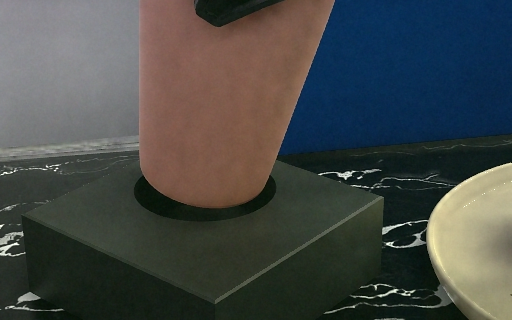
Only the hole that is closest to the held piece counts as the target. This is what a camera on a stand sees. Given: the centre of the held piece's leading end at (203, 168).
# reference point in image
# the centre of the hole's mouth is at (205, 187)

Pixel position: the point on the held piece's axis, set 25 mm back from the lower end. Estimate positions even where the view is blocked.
(211, 125)

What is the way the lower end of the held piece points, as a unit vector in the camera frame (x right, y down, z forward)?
[-0.18, 0.80, 0.58]

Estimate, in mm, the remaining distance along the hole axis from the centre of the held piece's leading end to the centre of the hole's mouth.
9.9 mm

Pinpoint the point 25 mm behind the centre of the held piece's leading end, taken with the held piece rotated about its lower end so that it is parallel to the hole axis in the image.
(202, 119)

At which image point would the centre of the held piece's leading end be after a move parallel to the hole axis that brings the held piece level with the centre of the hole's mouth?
(204, 187)

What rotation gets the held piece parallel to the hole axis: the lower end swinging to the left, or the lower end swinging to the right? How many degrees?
Right, 10°

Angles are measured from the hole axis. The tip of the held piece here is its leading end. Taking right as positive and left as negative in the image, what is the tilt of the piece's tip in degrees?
-10°

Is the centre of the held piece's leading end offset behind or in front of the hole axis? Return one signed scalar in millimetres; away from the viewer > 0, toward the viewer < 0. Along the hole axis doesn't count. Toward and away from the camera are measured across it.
-0.1

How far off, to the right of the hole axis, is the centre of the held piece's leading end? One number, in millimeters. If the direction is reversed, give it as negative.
-0.5

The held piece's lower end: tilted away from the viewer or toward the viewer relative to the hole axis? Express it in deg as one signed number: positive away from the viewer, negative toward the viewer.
11

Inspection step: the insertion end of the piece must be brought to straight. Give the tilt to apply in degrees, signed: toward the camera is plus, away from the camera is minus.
11°
